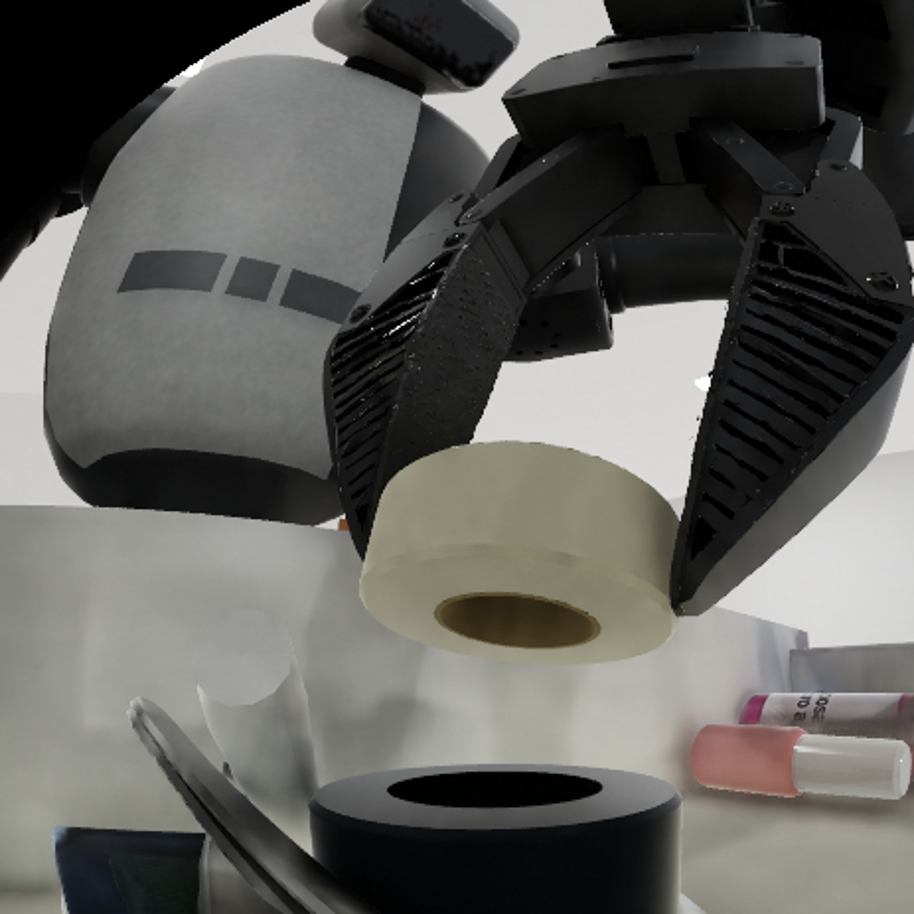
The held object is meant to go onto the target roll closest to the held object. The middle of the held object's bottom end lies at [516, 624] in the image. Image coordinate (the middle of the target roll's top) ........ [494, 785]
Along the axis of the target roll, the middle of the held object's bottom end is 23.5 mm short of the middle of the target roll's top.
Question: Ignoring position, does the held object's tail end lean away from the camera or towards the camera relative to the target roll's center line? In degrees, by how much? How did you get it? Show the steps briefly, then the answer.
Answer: If it were straight, the held object would be seen about 98° from end-on
It's seen about 108° from end-on
Its tail end leans 108 - 98 = 10° away from the camera, so its leading end points towards the camera
So: Away, 10°
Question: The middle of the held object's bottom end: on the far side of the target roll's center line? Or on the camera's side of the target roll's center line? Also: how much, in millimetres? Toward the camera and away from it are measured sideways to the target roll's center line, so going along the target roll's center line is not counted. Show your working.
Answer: Leading end at [516, 624], target roll at [494, 785]
Gap along the axis ≈ 23.5 mm
Pushed straight on, it lands at [516, 784]
Its miss has a component of 1.1 px away from the camera
Scale that way ≈ 1.09 px/mm
Offset = 1.1 / 1.09 = 1.0 mm
So: Far side, 1.0 mm
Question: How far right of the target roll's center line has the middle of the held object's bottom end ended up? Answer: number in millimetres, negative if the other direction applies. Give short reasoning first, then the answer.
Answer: Leading end at [516, 624], target roll at [494, 785]
Gap along the axis ≈ 23.5 mm
Pushed straight on, it lands at [516, 784]
Its miss has a component of 22.4 px right
Scale that way ≈ 6.75 px/mm
Offset = 22.4 / 6.75 = 3.3 mm
So: 3.3
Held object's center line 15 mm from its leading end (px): [528, 535]
